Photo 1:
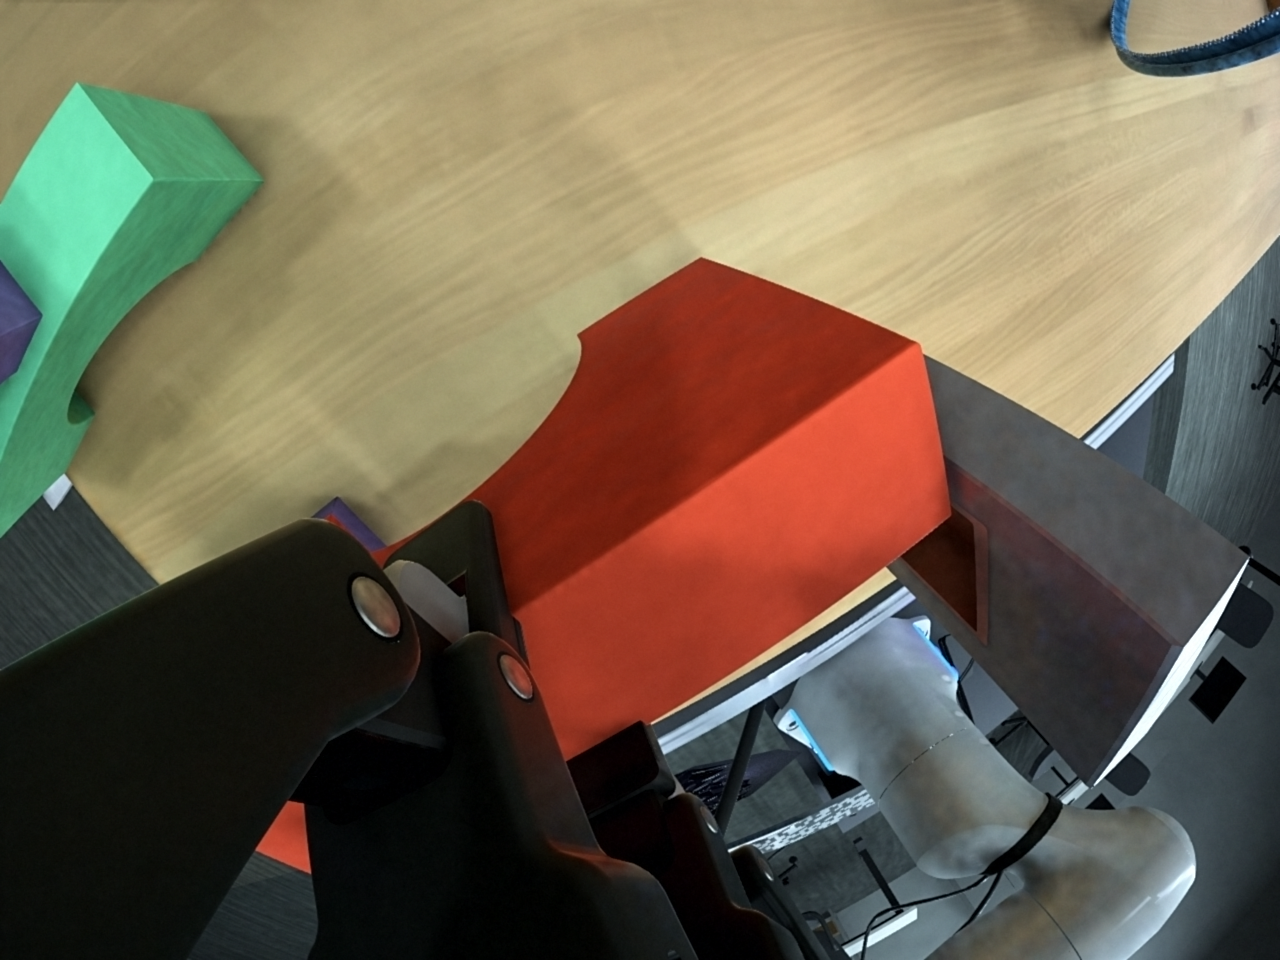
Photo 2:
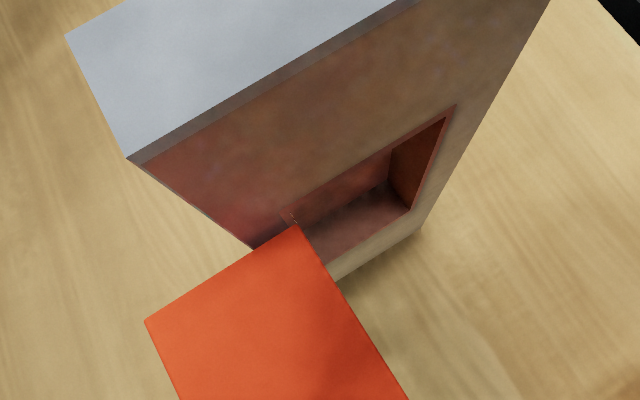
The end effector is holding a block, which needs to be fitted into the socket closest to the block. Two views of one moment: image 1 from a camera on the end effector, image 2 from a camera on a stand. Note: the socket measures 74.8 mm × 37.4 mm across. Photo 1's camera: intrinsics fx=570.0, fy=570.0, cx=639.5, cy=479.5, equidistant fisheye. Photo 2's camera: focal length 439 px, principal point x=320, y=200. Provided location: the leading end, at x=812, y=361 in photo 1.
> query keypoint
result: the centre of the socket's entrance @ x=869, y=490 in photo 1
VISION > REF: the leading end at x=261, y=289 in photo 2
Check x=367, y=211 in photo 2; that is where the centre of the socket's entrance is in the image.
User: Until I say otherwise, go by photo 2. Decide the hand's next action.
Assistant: Shift the block 0.0369 m to the right and 0.0036 m toward the viewer. Then guide it straight in.
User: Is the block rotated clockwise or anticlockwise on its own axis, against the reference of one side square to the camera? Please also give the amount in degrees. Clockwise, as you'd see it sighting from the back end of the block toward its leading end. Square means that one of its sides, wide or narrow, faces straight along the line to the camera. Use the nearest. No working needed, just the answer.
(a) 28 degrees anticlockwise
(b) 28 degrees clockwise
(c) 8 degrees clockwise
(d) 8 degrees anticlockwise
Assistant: d
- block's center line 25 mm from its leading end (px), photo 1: x=710, y=428
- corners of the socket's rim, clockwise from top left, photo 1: x=769, y=372, x=973, y=523, x=976, y=632, x=809, y=471
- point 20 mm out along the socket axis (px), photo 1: x=801, y=537
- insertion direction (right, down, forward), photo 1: [0.84, -0.54, -0.01]
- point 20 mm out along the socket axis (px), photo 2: x=408, y=271
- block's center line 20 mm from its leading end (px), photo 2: x=297, y=352
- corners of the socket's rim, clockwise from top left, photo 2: x=289, y=211, x=446, y=115, x=409, y=210, x=322, y=265
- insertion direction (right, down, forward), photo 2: [-0.52, -0.81, 0.29]
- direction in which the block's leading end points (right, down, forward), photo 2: [-0.53, -0.80, 0.30]
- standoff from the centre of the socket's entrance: 0.0022 m
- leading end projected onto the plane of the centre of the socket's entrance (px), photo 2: x=257, y=282
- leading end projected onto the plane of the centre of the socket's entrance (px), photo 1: x=820, y=356
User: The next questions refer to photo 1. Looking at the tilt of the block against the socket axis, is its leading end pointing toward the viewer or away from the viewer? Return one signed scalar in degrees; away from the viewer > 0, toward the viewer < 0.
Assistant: 0
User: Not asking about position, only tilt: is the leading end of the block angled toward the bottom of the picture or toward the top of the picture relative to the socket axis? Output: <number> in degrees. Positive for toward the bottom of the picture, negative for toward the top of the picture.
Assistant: -1
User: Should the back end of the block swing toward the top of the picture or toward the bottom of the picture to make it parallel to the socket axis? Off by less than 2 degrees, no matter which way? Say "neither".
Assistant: neither
